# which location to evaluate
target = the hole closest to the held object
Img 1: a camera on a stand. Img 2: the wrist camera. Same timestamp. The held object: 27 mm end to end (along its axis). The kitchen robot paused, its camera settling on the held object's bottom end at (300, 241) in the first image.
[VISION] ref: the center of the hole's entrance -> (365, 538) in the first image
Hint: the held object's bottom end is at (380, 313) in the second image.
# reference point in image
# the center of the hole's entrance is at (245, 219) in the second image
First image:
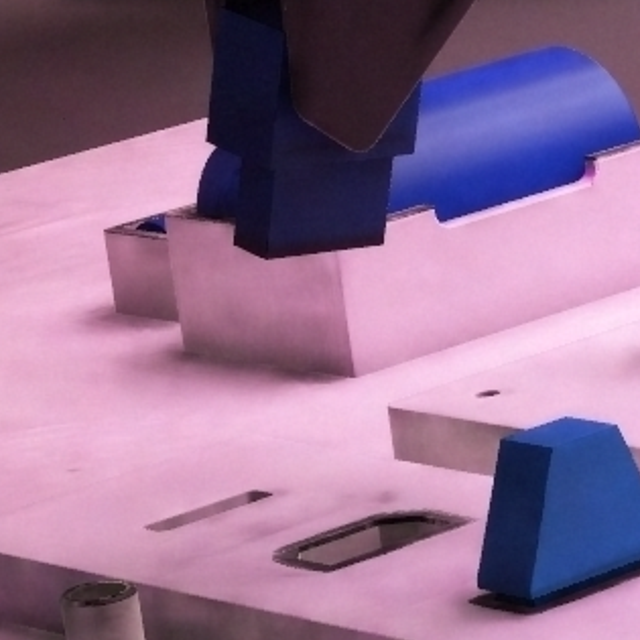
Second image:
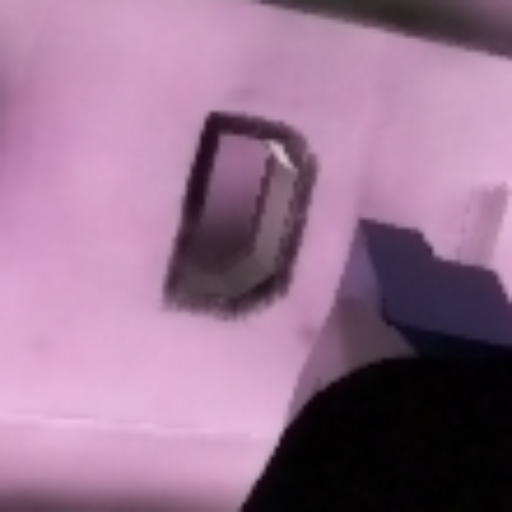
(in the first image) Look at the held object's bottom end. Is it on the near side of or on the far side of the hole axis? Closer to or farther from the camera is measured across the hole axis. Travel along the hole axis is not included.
far side
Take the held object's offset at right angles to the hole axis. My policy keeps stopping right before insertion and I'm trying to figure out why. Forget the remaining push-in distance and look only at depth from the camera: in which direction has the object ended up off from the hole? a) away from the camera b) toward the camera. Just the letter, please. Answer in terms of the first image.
a
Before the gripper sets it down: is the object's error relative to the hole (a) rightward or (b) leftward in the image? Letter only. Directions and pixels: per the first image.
b
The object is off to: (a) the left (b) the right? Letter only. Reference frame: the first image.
a
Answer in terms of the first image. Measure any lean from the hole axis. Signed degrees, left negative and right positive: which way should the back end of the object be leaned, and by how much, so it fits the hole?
-13°
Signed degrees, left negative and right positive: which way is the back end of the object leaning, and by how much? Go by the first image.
+13°
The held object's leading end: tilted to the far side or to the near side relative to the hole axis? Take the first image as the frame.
far side
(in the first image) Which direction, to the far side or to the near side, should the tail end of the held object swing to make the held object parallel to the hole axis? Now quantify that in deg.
5 deg to the far side
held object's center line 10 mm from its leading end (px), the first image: (309, 156)
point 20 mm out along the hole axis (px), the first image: (341, 371)
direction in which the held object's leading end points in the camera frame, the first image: [-0.13, 0.94, 0.32]
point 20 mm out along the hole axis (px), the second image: (301, 274)
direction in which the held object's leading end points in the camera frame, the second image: [-0.21, -0.31, 0.93]
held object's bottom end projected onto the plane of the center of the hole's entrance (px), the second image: (267, 210)
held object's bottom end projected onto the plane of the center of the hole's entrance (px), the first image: (343, 539)
